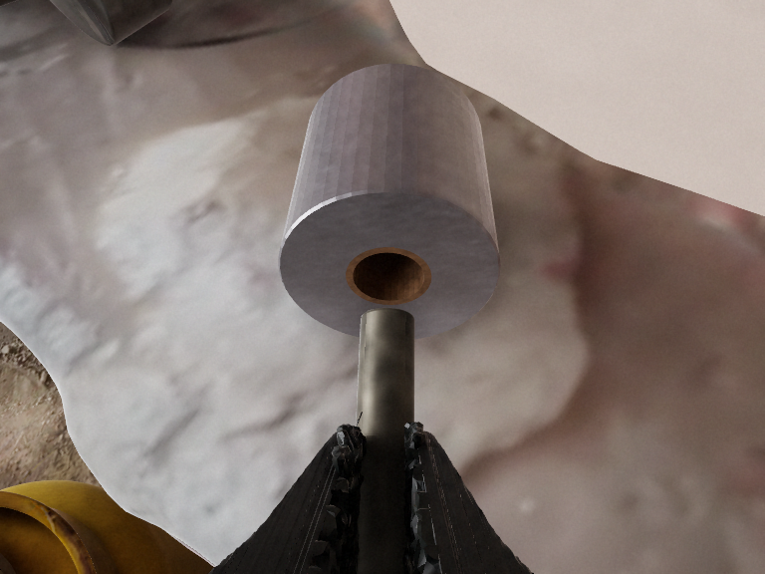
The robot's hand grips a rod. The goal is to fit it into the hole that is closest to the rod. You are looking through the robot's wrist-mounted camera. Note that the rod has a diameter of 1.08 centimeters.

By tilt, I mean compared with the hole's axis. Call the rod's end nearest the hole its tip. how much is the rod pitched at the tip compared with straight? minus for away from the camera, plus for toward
+17°
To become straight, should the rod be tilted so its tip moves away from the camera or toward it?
It should be tilted so its tip moves away from the camera.
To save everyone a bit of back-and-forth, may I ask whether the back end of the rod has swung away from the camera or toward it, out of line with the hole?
Away
